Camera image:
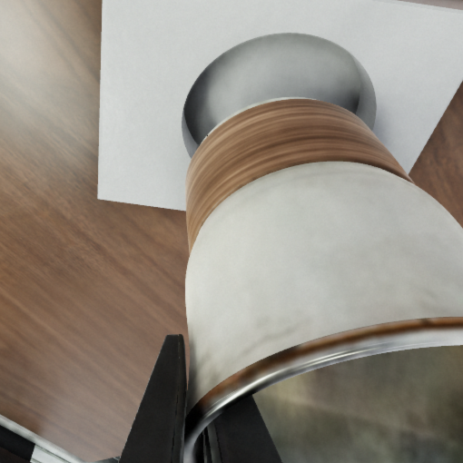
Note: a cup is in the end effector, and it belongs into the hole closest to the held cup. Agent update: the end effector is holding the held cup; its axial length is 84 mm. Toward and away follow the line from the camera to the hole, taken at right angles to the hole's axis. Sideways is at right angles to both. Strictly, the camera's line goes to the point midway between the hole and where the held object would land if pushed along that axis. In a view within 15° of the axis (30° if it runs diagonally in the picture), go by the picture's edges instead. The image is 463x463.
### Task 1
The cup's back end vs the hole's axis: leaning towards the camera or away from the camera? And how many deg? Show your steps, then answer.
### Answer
If it were straight, the cup would be seen about 39° from end-on
It's seen about 42° from end-on
Its back end leans 42 - 39 = 3° away from the camera, so its leading end points towards the camera
So: Away, 3°
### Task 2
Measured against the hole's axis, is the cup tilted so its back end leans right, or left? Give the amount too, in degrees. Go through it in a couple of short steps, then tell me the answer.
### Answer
Leading end at (276, 172)
50 mm back along its center line: (322, 291)
If it were straight, that would be at (307, 288)
The difference has a component of 13.9 px right
At about 3.91 px/mm, that's 13.9 / 3.91 = 3.6 mm
Its back end leans asin(3.6 / 50) = 4° that way, so its leading end points left
So: Right, 4°
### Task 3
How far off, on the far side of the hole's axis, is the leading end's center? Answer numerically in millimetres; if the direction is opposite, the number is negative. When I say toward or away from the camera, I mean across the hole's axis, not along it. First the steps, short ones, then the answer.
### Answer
Leading end at (276, 172), hole at (276, 126)
Gap along the axis ≈ 11.7 mm
Pushed straight in, it lands at (271, 154)
Its miss has a component of 26.0 px away from the camera
Scale that way ≈ 2.13 px/mm
Offset = 26.0 / 2.13 = 12.2 mm
So: 12.2
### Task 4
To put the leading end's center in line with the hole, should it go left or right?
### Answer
Right
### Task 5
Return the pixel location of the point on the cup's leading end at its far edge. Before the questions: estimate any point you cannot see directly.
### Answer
(293, 228)
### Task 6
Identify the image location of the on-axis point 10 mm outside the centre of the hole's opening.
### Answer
(280, 140)
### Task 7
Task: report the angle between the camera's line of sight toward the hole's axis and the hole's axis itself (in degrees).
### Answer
32°
